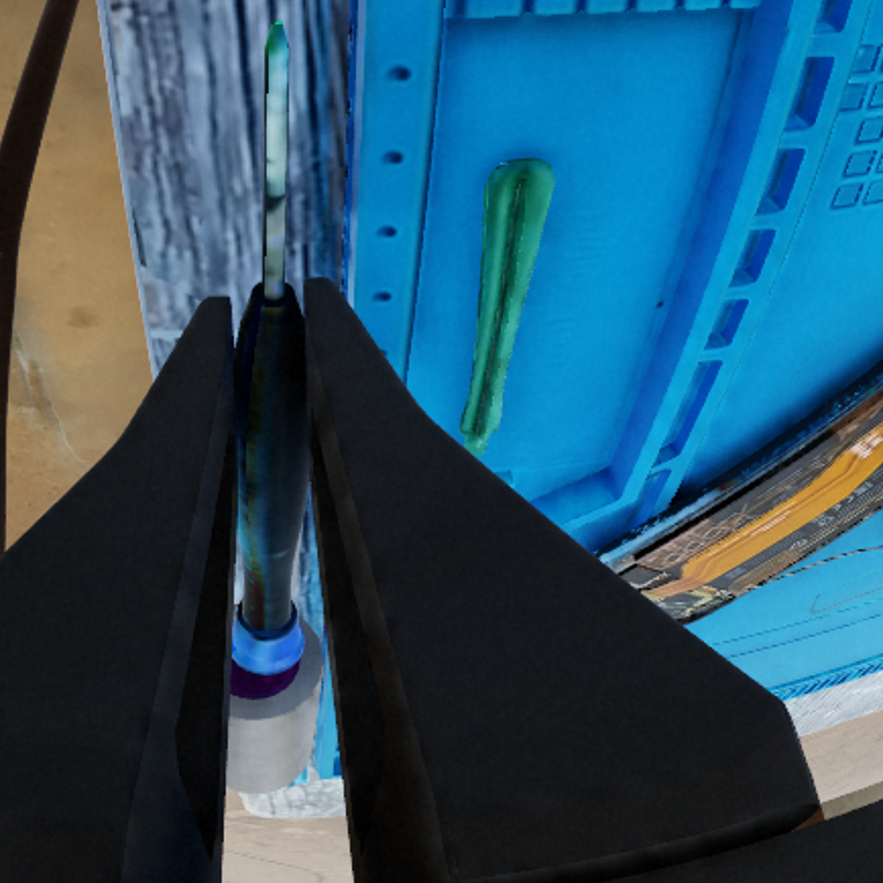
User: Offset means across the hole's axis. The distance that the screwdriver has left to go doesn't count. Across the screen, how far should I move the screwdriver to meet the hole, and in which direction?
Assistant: 2.1 mm to the left
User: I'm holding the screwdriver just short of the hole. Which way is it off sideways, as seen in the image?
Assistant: Right.
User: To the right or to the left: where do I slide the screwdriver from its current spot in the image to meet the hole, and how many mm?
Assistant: To the left, 2.1 mm
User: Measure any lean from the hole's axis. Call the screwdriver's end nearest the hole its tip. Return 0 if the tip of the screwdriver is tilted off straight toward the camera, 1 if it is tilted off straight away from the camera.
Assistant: 0
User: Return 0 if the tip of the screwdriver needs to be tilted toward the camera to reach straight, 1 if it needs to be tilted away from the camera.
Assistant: 1
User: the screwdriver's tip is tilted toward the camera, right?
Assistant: yes
